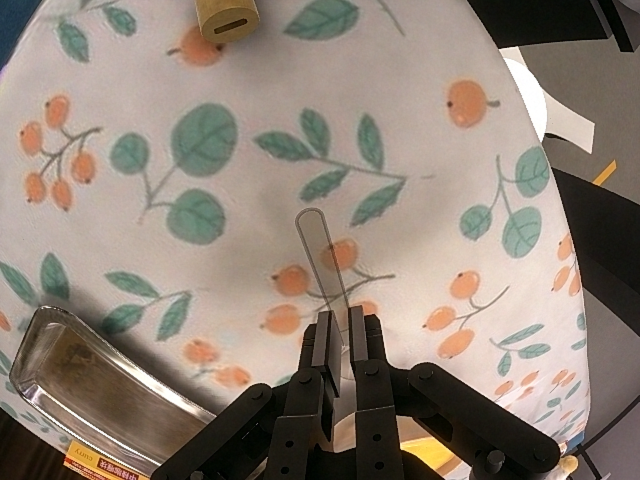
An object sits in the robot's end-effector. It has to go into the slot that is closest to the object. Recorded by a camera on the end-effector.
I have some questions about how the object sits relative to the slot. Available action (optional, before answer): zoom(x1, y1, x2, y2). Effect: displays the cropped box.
zoom(30, 0, 390, 360)
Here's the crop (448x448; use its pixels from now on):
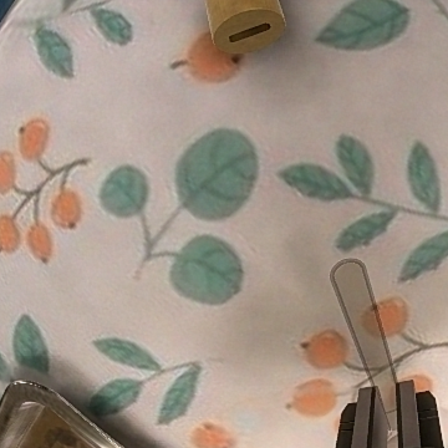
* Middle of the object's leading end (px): (343, 259)
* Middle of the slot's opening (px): (249, 32)
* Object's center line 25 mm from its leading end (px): (364, 324)
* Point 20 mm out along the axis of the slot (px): (263, 84)
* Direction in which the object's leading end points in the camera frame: [-0.24, -0.75, -0.61]
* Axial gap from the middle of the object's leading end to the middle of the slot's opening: 74 mm
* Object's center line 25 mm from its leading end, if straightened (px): (369, 344)
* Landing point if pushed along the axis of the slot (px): (277, 37)

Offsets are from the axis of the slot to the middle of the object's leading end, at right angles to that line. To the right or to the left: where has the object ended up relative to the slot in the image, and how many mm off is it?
To the right, 8 mm

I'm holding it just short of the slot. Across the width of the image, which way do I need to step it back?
To the left.

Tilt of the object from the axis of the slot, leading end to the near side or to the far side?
Near side

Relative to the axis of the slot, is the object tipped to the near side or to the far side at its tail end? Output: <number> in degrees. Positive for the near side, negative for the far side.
-33.0

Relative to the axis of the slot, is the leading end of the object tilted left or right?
Left

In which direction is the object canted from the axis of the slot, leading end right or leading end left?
Left

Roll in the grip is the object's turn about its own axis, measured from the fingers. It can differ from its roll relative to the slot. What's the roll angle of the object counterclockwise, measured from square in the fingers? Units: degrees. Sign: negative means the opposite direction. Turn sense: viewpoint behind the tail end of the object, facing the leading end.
-15.4

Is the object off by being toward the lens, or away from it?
Away from the lens, 7 mm.

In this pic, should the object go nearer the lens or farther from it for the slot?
Nearer
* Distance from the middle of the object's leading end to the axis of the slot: 11 mm
